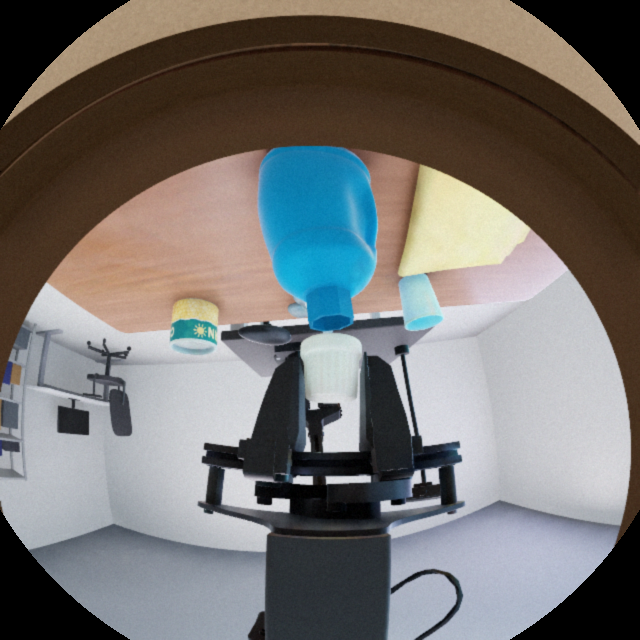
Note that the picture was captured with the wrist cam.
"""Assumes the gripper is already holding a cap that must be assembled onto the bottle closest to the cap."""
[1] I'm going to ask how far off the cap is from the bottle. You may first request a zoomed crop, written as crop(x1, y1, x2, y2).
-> crop(280, 290, 420, 430)
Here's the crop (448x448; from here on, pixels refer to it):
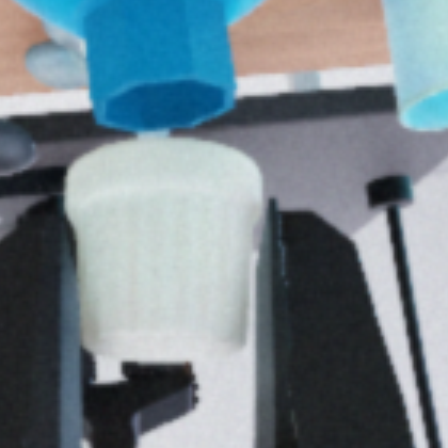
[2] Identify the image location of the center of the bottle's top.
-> [164, 106]
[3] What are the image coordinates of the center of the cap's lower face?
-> [163, 175]
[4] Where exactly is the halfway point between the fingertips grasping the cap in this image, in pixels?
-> [164, 268]
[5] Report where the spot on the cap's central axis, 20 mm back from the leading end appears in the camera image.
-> [164, 322]
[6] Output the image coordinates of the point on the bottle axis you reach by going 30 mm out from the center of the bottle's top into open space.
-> [191, 329]
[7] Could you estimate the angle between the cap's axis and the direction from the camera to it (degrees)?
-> 68°
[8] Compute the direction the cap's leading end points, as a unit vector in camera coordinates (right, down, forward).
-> [0.01, -0.89, 0.46]
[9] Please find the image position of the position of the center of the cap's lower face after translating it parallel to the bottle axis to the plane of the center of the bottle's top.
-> [156, 114]
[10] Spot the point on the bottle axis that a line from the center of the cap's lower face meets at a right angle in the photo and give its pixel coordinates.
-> [172, 168]
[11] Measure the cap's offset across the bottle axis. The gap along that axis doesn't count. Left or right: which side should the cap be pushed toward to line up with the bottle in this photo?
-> right
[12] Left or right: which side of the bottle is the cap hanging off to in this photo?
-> left
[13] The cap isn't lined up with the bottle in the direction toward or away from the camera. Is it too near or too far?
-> Too far
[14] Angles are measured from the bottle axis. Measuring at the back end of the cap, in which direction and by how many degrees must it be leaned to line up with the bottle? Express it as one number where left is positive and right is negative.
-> -6°
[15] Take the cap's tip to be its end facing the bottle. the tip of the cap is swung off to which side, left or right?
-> right
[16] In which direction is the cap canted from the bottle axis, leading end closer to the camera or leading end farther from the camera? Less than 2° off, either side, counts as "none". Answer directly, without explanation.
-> farther
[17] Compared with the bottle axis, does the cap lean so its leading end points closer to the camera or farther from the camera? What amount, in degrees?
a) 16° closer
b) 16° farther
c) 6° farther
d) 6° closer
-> c
